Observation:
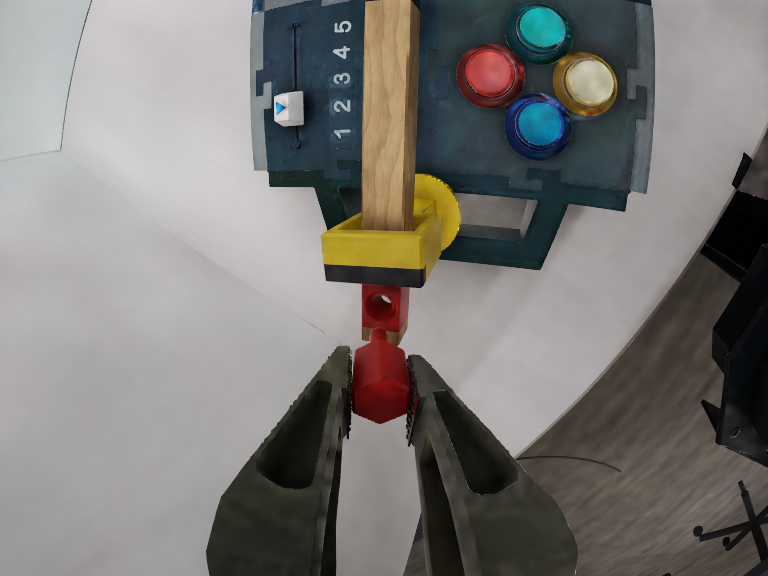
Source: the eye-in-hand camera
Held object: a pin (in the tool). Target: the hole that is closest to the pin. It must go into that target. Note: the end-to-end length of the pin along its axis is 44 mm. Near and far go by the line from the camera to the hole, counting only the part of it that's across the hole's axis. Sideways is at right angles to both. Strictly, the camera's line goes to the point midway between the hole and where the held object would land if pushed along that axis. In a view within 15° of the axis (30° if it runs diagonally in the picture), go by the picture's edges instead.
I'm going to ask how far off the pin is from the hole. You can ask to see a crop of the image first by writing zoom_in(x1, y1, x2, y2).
zoom_in(320, 270, 450, 400)
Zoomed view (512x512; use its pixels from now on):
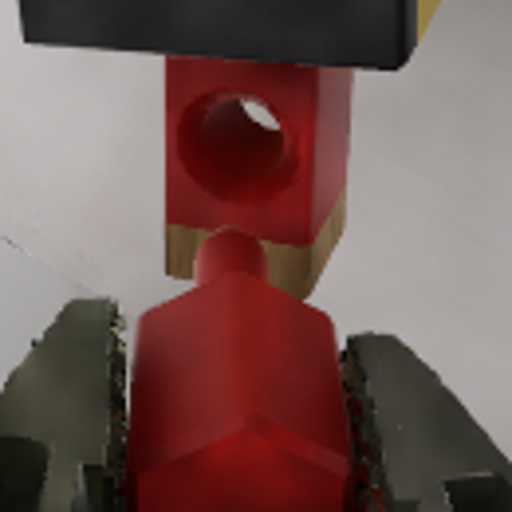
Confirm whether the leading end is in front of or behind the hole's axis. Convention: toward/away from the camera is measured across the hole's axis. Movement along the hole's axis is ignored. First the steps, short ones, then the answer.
Leading end at (230, 237), hole at (236, 147)
Gap along the axis ≈ 3.4 mm
Pushed straight in, it lands at (240, 221)
Its miss has a component of 57.6 px away from the viewer
Scale that way ≈ 8.4 px/mm
Offset = 57.6 / 8.4 = 6.9 mm
Answer: behind
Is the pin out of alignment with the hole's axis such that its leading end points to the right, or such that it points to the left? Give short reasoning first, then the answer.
Leading end at (230, 237)
30 mm back along its center line: (235, 413)
If it were straight, that would be at (116, 407)
The difference has a component of 99.7 px to the right
At about 12.16 px/mm, that's 99.7 / 12.16 = 8.2 mm
Its tail end leans asin(8.2 / 30) = 16° that way, so its leading end points to the left
Answer: left
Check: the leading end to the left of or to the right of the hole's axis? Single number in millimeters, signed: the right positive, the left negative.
4.6
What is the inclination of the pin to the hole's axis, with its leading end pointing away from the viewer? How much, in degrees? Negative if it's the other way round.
11
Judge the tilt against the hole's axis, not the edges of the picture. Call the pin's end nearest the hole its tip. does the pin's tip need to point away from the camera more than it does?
no
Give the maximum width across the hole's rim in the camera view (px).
116
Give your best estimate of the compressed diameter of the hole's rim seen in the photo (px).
98
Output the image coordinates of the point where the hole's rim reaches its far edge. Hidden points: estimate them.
(208, 188)
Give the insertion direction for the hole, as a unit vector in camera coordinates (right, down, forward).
[0.30, -0.38, 0.88]
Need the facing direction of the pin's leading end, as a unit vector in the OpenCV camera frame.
[-0.03, -0.38, 0.92]
